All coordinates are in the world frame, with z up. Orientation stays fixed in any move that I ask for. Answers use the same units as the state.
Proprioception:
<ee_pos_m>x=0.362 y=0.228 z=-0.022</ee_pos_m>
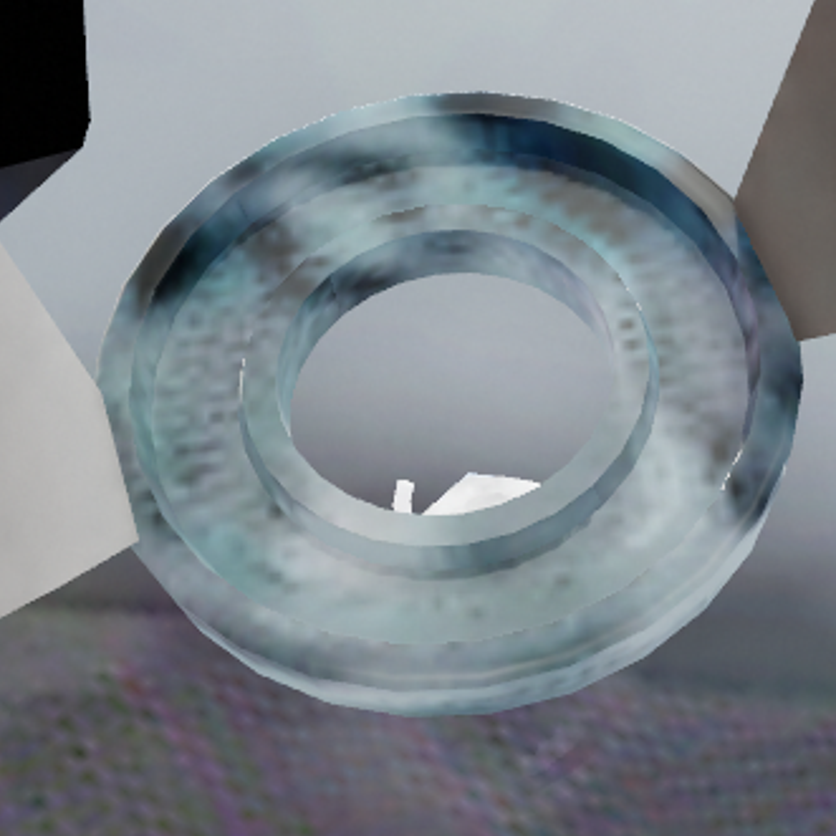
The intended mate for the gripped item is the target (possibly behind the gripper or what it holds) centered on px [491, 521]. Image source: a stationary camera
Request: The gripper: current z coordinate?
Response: -0.022 m

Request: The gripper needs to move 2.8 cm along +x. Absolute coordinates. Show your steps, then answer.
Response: Now at x=0.362 y=0.228 z=-0.022
Move by x=0.028 y=0.000 z=0.000
x: 0.362 + 0.028 = 0.390
y: 0.228 + 0.000 = 0.228
z: -0.022 + 0.000 = -0.022
=> x=0.390 y=0.228 z=-0.022

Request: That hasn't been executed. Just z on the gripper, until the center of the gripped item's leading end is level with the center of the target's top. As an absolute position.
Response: x=0.362 y=0.228 z=-0.029
